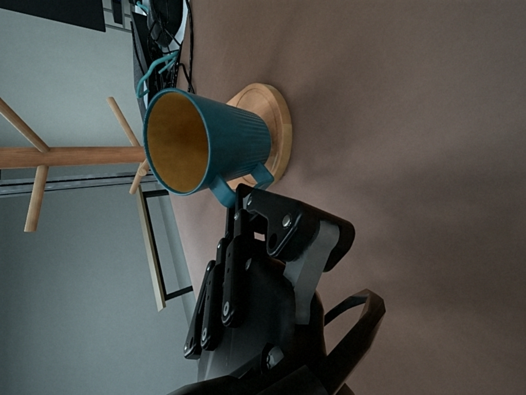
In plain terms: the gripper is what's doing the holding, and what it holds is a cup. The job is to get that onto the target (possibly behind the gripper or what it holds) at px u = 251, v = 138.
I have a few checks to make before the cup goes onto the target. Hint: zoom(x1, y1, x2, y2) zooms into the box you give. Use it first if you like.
zoom(130, 30, 370, 270)
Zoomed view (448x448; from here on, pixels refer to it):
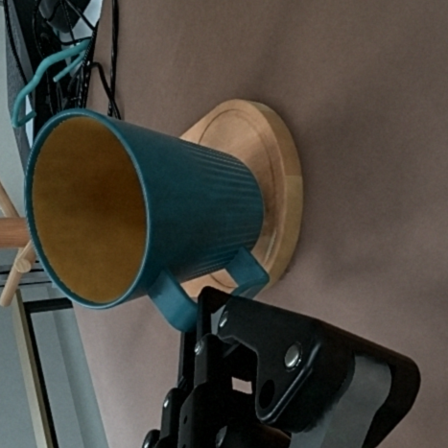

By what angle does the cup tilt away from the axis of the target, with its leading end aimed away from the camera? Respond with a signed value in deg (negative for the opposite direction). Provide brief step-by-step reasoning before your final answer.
If it were straight, the cup would be seen about 60° from end-on
It's seen about 36° from end-on
Its tail end leans 60 - 36 = 24° nearer to the camera, so its leading end points further from the camera
Answer: 24

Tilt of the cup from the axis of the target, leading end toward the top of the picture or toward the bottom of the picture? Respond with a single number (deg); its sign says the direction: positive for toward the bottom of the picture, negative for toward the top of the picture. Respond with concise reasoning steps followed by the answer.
Leading end at (217, 212)
50 mm back along its center line: (160, 213)
If it were straight, that would be at (138, 212)
The difference has a component of 0.6 px toward the bottom of the picture
At about 1.94 px/mm, that's 0.6 / 1.94 = 0.3 mm
Its tail end leans asin(0.3 / 50) = 0° that way
Answer: 0

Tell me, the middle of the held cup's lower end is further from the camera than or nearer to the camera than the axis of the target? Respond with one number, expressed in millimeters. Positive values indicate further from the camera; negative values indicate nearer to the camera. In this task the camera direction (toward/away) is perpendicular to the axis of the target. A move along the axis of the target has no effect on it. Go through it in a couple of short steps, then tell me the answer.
Leading end at (217, 212), target at (227, 203)
Gap along the axis ≈ 26.0 mm
Pushed straight on, it lands at (251, 212)
Its miss has a component of 24.6 px nearer to the camera
Scale that way ≈ 0.8 px/mm
Offset = 24.6 / 0.8 = 30.8 mm
Answer: -30.8
